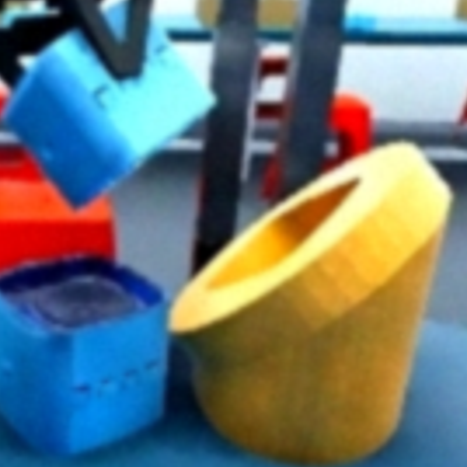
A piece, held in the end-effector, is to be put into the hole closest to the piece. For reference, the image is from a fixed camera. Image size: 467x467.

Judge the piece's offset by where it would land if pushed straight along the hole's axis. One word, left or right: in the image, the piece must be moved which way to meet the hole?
right

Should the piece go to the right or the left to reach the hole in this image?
The right

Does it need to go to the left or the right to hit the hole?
right
